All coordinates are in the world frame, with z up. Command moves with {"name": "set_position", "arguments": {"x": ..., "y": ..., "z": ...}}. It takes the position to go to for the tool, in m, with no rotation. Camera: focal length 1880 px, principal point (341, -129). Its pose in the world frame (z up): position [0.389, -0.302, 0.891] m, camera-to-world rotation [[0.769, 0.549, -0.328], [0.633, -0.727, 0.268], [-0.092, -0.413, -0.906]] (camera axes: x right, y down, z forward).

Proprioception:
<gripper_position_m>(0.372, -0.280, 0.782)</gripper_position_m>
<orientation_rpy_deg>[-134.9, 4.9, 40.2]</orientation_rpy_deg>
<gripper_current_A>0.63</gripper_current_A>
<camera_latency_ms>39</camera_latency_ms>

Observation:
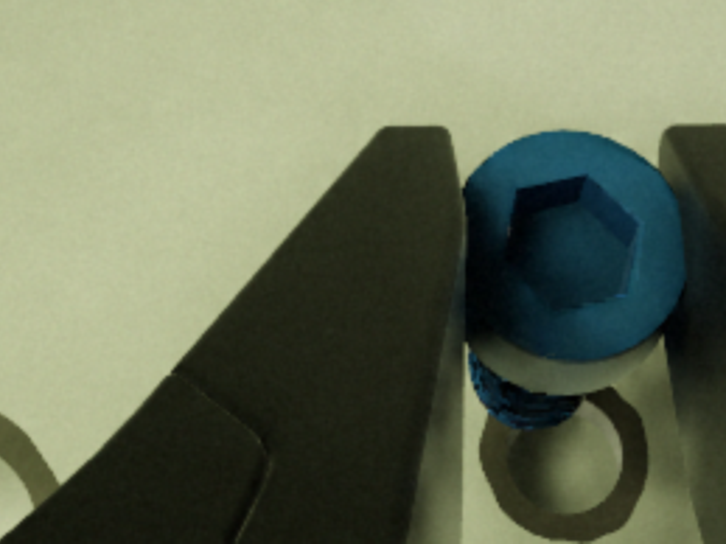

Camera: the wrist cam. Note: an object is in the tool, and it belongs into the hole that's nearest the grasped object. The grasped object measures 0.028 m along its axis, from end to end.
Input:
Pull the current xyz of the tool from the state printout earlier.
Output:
(0.372, -0.280, 0.782)

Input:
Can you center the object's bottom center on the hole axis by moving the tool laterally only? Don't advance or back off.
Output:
{"name": "set_position", "arguments": {"x": 0.376, "y": -0.281, "z": 0.782}}
